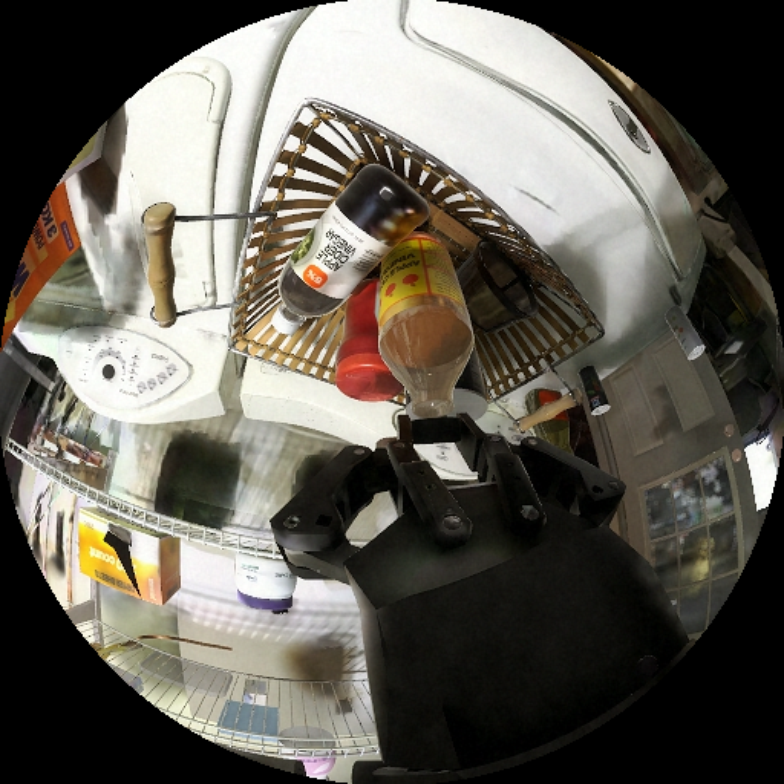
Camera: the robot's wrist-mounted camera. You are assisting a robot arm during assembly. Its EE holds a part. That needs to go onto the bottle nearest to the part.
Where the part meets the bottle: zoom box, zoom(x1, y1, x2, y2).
zoom(340, 360, 500, 520)
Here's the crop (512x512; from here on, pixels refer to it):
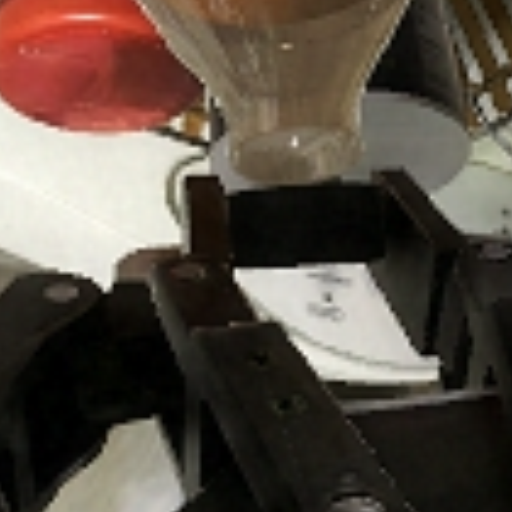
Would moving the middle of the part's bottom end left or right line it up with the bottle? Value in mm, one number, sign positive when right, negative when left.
-1
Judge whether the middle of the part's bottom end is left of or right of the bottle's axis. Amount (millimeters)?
right, 1 mm
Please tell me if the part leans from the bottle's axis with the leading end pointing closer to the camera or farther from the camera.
closer
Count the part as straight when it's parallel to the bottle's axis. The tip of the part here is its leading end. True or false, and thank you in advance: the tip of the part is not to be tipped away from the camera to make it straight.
False
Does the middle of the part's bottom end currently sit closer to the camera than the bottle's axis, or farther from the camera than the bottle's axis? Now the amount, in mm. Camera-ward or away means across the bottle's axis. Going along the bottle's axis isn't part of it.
closer, 3 mm
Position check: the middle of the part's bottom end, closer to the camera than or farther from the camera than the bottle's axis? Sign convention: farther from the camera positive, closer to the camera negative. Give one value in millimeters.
-3
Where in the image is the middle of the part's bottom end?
x=302, y=191
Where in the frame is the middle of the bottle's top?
x=296, y=158
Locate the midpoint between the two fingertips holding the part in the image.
x=292, y=210
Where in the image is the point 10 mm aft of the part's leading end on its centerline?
x=305, y=244
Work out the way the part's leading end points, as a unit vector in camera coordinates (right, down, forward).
[-0.04, -0.98, 0.20]
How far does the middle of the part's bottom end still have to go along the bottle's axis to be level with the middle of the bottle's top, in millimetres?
8 mm
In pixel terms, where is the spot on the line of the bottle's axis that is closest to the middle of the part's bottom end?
x=298, y=198
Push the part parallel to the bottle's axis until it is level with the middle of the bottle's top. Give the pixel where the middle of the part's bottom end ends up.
x=299, y=151
